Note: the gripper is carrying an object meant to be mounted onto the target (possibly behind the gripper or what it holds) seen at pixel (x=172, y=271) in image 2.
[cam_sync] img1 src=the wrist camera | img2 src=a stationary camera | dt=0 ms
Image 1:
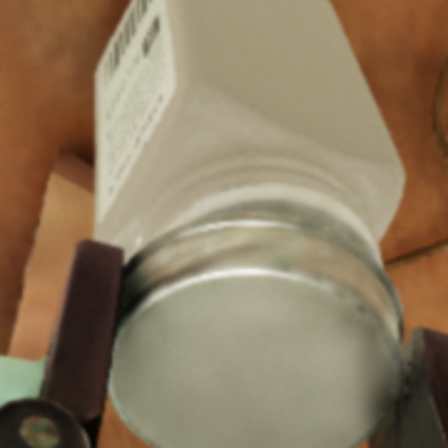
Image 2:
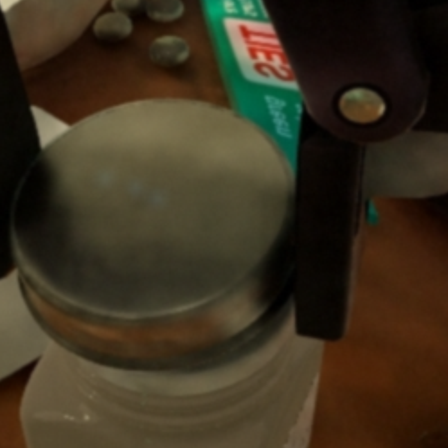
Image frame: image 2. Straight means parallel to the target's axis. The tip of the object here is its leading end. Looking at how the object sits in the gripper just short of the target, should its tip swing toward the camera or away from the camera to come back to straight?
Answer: Its tip should swing 7° toward the camera.
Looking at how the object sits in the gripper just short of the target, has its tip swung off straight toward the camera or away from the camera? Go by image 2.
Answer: Its tip has swung 7° away from the camera.
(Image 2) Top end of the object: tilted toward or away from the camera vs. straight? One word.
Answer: toward
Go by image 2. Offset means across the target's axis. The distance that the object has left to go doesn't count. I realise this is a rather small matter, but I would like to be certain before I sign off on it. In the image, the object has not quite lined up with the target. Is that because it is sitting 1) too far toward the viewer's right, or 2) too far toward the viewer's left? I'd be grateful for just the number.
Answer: 2
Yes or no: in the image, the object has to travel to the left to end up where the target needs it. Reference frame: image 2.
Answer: No
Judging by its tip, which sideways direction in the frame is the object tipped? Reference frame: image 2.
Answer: Right
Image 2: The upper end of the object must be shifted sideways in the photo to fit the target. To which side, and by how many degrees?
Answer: Right, 6°
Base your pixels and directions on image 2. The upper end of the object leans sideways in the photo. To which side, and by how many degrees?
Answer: Left, 6°
